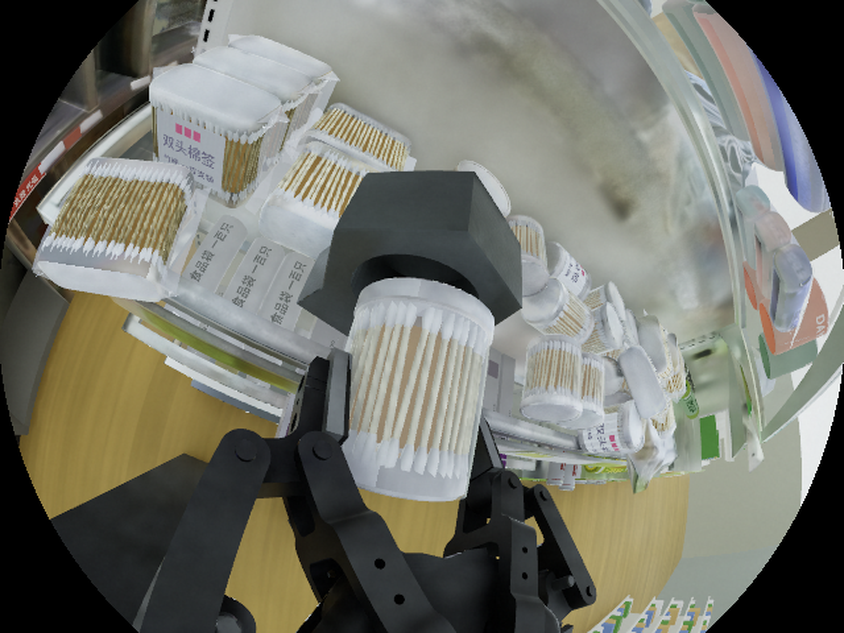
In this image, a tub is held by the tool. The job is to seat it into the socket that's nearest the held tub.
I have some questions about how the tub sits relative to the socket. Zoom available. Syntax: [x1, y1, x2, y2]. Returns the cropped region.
[250, 160, 680, 590]
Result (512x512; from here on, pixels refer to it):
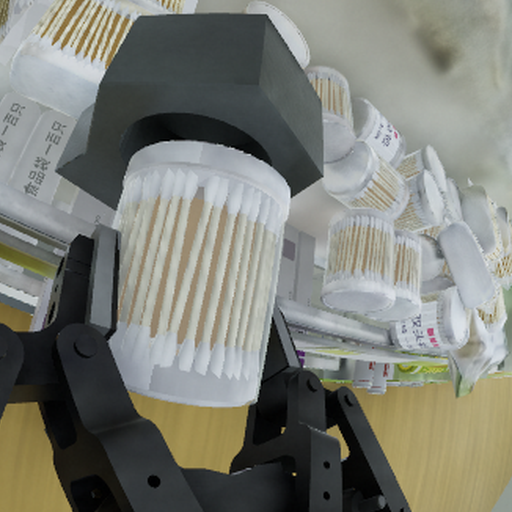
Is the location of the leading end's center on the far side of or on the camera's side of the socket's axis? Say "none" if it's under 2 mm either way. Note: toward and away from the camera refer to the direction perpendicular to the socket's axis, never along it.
Camera's side
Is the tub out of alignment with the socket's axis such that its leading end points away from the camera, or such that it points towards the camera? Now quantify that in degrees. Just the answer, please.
5 deg towards
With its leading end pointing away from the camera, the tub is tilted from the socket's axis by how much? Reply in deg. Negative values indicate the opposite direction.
-5
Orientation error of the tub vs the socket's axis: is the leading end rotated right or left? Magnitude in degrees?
0 deg
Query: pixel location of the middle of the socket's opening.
(194, 166)
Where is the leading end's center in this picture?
(208, 185)
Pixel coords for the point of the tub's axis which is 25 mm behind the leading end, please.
(194, 251)
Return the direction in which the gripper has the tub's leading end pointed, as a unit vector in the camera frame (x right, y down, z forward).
[0.19, -0.88, 0.42]
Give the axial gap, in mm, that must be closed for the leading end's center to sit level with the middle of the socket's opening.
8.6 mm
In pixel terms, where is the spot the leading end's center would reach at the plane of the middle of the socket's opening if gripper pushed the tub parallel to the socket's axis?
(212, 166)
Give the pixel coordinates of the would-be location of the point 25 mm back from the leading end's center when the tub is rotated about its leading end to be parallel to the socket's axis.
(195, 249)
